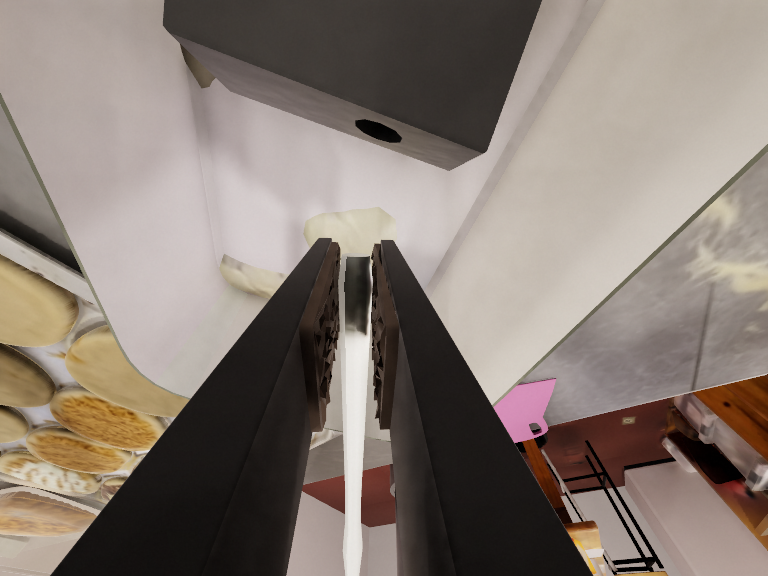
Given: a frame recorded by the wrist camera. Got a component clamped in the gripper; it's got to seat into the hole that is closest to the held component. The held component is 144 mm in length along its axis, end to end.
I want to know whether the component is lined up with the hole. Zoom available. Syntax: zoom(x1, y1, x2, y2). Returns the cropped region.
zoom(140, 50, 480, 390)
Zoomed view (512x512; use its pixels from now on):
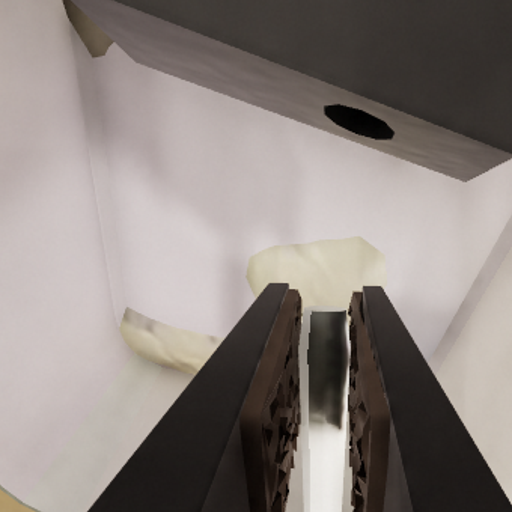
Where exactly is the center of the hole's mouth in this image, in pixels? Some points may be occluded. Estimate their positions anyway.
(359, 123)
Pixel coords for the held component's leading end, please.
(325, 308)
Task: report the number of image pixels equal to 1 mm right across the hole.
6.4
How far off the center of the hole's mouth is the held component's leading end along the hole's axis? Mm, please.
30.1 mm
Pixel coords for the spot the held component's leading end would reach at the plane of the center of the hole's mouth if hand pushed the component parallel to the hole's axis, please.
(373, 132)
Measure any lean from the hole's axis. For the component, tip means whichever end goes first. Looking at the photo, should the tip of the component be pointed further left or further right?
It should be pointed further right.
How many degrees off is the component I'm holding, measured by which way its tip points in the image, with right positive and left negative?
-14.3°
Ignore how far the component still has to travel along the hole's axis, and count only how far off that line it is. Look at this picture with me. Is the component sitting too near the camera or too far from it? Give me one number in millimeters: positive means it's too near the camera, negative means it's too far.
-1.9 mm
